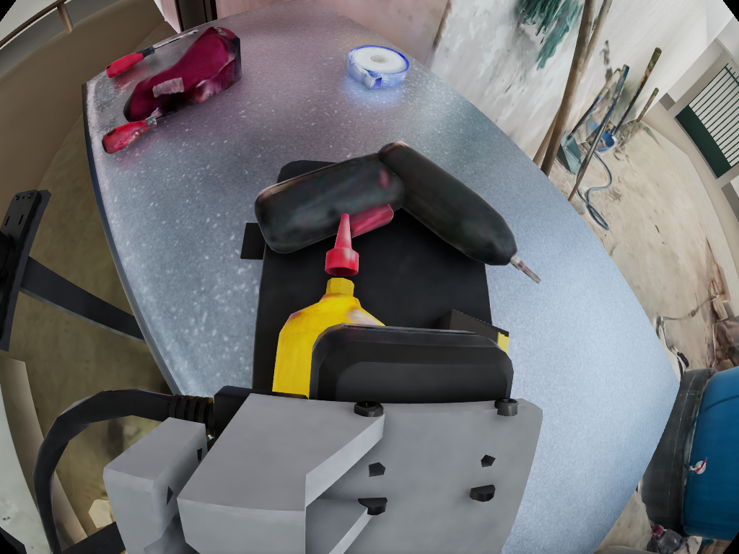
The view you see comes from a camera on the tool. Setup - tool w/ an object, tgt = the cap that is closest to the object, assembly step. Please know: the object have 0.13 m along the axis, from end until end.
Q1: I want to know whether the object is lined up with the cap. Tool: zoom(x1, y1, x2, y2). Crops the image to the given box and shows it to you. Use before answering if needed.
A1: zoom(310, 230, 410, 330)
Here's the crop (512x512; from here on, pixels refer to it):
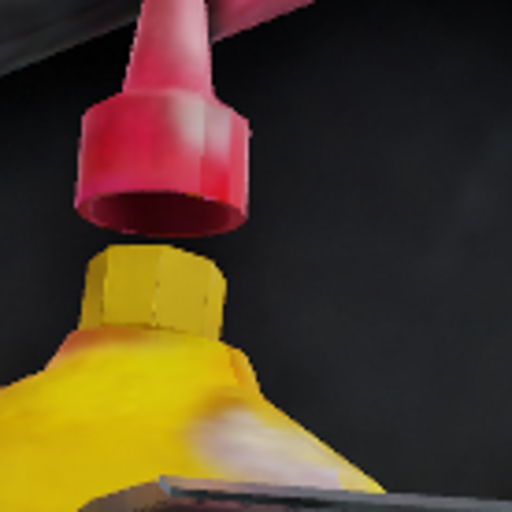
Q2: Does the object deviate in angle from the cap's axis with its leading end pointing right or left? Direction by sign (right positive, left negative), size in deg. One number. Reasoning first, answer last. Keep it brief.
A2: Leading end at (157, 271)
20 mm back along its center line: (135, 443)
If it were straight, that would be at (143, 448)
The difference has a component of 8.2 px left
At about 9.28 px/mm, that's 8.2 / 9.28 = 0.9 mm
Its tail end leans asin(0.9 / 20) = 3° that way, so its leading end points right
=> 3
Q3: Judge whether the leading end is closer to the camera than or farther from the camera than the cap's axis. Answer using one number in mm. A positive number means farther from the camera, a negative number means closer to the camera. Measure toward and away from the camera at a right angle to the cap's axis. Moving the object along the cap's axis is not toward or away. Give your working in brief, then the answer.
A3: Leading end at (157, 271), cap at (160, 212)
Gap along the axis ≈ 8.5 mm
Pushed straight in, it lands at (163, 198)
Its miss has a component of 14.5 px closer to the camera
Scale that way ≈ 2.58 px/mm
Offset = 14.5 / 2.58 = 5.6 mm
=> -5.6
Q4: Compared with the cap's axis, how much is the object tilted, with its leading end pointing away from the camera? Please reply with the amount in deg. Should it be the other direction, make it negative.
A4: 7
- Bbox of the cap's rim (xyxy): [89, 189, 232, 233]
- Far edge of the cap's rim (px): (158, 232)
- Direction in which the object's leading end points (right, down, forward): [0.08, -0.91, 0.40]
